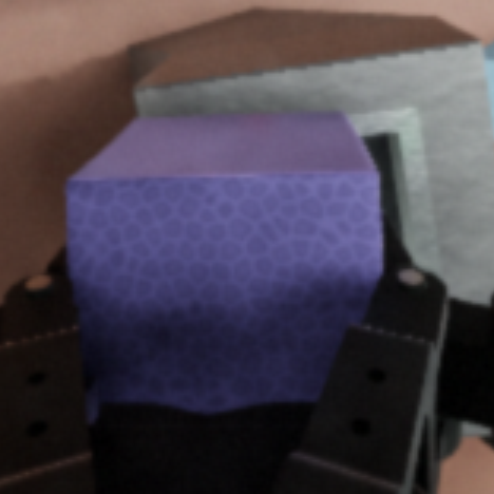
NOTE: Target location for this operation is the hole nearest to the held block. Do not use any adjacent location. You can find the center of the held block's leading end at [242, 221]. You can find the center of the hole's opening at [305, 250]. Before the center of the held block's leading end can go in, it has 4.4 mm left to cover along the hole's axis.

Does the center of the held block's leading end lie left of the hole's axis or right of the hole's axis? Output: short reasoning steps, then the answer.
Leading end at [242, 221], hole at [305, 250]
Gap along the axis ≈ 4.4 mm
Pushed straight in, it lands at [244, 214]
Its miss has a component of 64.7 px left
Scale that way ≈ 3.46 px/mm
Offset = 64.7 / 3.46 = 18.7 mm
So: Left

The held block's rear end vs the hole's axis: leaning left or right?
Right

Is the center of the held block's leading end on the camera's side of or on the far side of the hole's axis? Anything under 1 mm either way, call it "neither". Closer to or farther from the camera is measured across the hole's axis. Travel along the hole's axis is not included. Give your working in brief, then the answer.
Leading end at [242, 221], hole at [305, 250]
Gap along the axis ≈ 4.4 mm
Pushed straight in, it lands at [244, 214]
Its miss has a component of 27.5 px towards the camera
Scale that way ≈ 3.33 px/mm
Offset = 27.5 / 3.33 = 8.3 mm
So: Camera's side

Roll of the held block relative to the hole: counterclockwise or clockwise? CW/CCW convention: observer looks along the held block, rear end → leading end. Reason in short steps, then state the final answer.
Across its leading end, its midline runs from [137, 224] to [349, 218]
Matched to the hole, that would run from [138, 235] to [348, 207]
So it's rolled about 6° clockwise
So: Clockwise

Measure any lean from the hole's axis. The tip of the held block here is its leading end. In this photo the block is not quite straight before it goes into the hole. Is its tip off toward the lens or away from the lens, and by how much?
Away from the lens, 5°

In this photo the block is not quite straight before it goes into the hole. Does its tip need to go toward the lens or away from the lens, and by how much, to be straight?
Toward the lens, 5°
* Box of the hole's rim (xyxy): [182, 131, 430, 364]
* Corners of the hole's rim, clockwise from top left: [182, 158], [399, 131], [430, 345], [217, 364]
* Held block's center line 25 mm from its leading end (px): [237, 258]
